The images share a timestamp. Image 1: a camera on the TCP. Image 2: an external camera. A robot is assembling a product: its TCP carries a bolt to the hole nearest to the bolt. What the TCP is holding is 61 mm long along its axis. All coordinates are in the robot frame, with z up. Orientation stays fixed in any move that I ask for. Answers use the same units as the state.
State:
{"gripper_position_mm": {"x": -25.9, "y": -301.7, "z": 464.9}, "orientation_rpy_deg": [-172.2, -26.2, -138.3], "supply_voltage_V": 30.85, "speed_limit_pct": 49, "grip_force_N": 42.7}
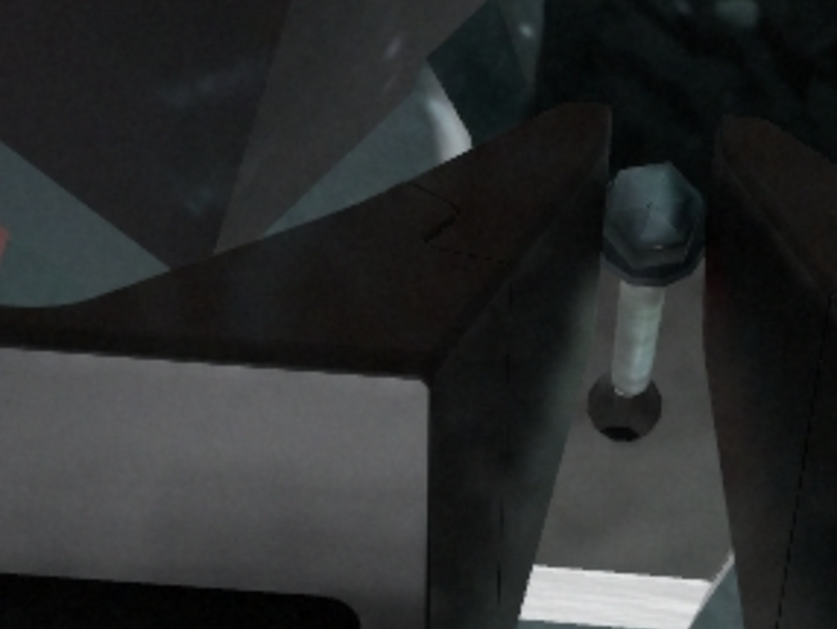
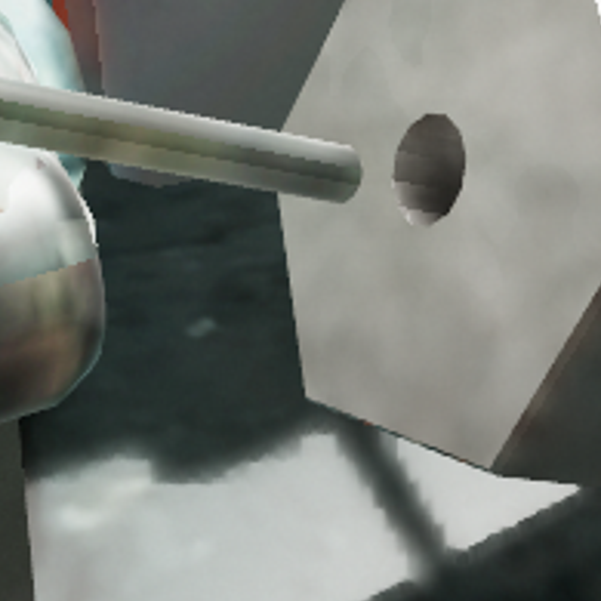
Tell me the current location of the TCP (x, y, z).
{"x": -25.9, "y": -301.7, "z": 464.9}
